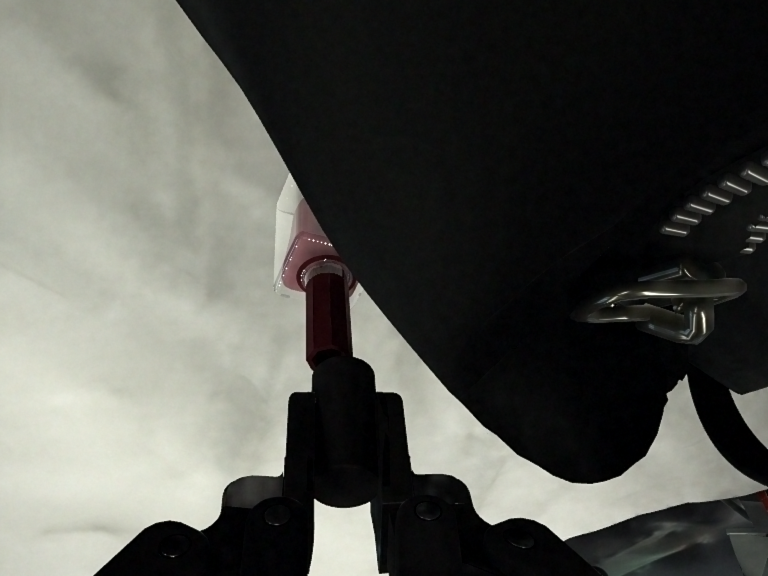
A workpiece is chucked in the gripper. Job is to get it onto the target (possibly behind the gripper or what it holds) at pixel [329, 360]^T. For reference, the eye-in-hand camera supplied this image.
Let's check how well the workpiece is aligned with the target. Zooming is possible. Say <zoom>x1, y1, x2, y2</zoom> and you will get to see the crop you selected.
<zoom>220, 280, 450, 510</zoom>
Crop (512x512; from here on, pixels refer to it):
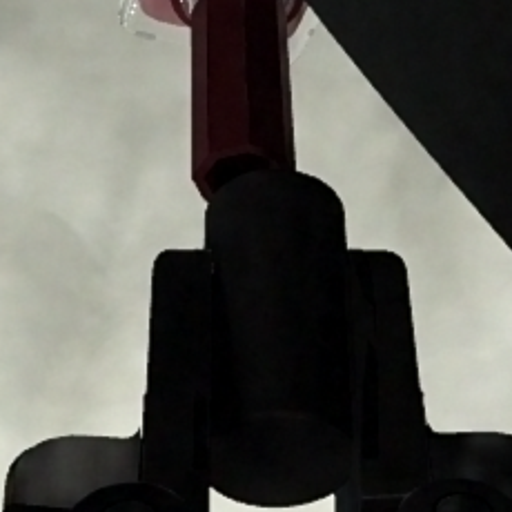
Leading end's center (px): (274,216)
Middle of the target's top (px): (244,178)
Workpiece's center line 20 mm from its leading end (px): (277,350)
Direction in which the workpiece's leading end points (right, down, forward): [-0.06, -0.64, 0.77]
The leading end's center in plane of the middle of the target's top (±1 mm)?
No
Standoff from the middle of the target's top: 4.4 mm
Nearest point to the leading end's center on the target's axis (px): (245,207)
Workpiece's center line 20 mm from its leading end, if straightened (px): (282,360)
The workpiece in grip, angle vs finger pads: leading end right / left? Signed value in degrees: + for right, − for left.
0
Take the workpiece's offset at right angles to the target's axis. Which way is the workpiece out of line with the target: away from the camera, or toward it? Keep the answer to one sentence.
It is out of line away from the camera.
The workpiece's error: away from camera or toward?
Away from the camera.
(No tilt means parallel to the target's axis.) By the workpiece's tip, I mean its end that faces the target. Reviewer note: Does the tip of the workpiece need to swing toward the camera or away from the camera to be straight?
The tip needs to swing 6° toward the camera.
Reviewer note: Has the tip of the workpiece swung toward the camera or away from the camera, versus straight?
The tip has swung 6° away from the camera.
